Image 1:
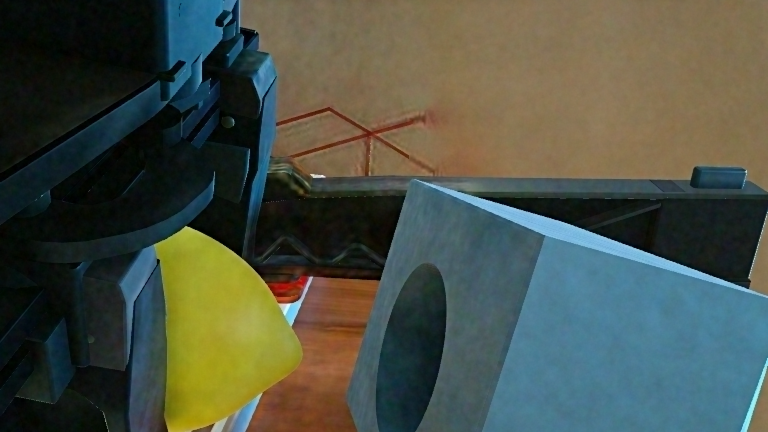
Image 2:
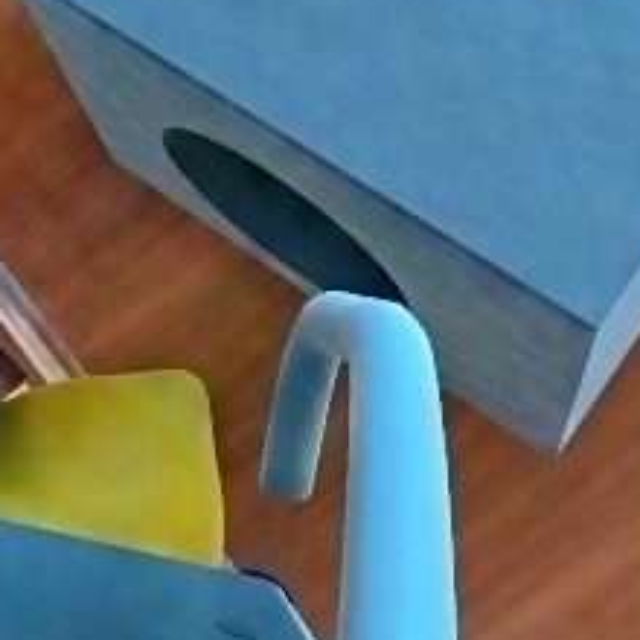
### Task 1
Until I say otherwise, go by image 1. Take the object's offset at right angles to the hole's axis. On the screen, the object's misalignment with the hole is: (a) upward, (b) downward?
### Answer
(b) downward

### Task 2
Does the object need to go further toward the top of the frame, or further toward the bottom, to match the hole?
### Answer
Further toward the top

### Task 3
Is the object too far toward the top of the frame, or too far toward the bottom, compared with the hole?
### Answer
Too far toward the bottom
